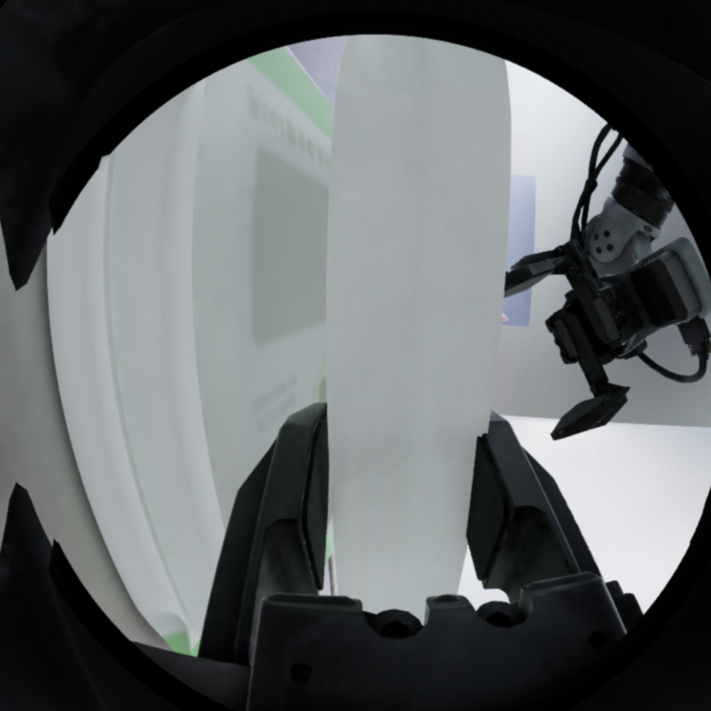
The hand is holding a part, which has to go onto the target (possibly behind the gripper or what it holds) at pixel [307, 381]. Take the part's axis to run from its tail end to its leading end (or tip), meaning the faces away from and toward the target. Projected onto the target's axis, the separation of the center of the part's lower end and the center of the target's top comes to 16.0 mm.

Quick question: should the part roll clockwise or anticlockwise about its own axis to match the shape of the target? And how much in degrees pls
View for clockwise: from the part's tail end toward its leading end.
Clockwise, 2°
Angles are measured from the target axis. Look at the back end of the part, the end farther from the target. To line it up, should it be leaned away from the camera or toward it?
Toward it
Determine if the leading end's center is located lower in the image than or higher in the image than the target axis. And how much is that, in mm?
Lower, 0.4 mm
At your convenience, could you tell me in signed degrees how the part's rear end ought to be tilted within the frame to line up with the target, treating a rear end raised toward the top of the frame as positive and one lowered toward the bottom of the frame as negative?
-4°
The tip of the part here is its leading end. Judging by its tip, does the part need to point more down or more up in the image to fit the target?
up
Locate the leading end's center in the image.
[343, 385]
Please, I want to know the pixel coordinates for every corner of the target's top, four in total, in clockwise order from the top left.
[209, 71], [355, 186], [352, 489], [267, 663]
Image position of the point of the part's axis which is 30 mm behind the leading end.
[422, 386]
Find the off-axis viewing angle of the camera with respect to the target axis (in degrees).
69°
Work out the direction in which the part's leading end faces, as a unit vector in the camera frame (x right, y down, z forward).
[-1.00, -0.01, -0.09]
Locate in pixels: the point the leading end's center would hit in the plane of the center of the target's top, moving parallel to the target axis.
[304, 381]
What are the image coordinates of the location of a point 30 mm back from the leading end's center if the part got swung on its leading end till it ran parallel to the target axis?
[423, 391]
